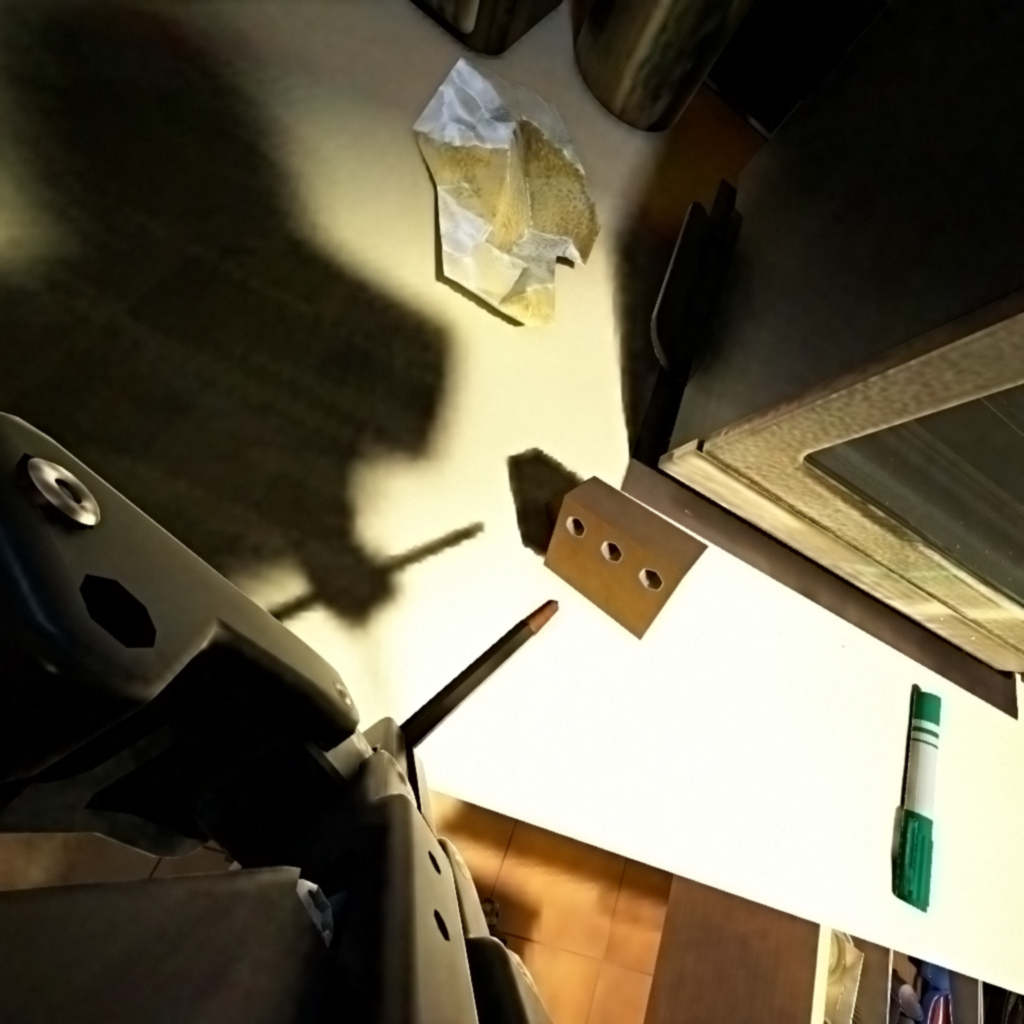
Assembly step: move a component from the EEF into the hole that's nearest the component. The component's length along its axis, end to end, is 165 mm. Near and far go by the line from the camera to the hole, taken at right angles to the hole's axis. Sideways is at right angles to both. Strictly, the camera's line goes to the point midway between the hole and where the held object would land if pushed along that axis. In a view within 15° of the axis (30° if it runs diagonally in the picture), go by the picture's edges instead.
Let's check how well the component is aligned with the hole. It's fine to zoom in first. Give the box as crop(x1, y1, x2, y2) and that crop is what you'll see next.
crop(480, 540, 620, 680)
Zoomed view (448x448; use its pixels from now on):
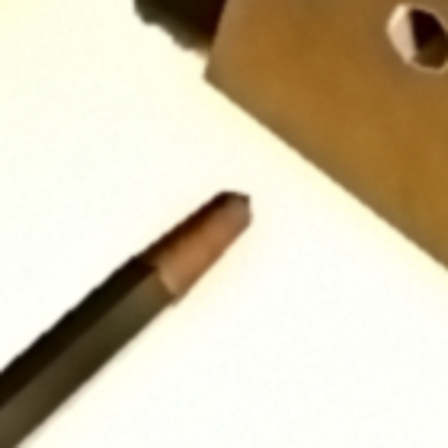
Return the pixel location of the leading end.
[250, 195]
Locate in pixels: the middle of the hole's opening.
[420, 38]
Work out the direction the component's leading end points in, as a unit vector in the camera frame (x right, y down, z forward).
[0.68, -0.42, 0.60]
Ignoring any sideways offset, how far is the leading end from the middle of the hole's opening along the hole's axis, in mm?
35 mm
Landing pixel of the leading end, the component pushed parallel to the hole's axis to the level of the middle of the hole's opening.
[405, 53]
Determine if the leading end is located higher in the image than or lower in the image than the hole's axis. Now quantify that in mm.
0 mm
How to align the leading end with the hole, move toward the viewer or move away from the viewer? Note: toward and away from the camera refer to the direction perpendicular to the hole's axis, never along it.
Toward
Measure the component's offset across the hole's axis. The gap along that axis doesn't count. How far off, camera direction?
4 mm too far from the camera.
